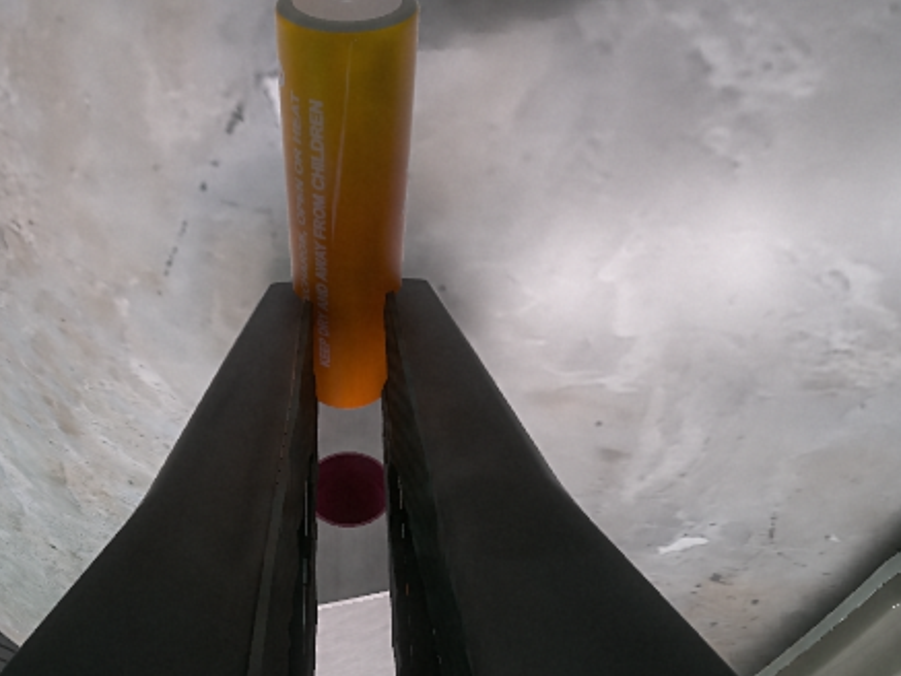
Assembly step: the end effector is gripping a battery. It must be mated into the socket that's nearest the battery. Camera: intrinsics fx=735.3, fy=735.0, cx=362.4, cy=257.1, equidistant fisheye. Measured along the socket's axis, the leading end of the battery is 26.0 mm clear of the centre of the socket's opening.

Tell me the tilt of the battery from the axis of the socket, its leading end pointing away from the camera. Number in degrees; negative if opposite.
+4.5
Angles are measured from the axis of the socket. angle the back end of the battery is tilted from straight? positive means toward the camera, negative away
+4.5°
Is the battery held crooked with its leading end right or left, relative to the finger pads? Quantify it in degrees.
left, 0.9°
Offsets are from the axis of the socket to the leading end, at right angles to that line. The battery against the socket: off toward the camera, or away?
toward the camera
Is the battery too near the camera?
Yes
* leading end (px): [347, 379]
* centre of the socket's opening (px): [348, 488]
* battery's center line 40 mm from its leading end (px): [346, 48]
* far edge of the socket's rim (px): [347, 454]
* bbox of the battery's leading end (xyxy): [301, 344, 392, 417]
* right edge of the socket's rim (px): [390, 487]
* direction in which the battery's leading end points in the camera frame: [-0.01, 0.72, 0.69]
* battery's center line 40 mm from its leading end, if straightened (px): [342, 31]
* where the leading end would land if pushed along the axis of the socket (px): [349, 502]
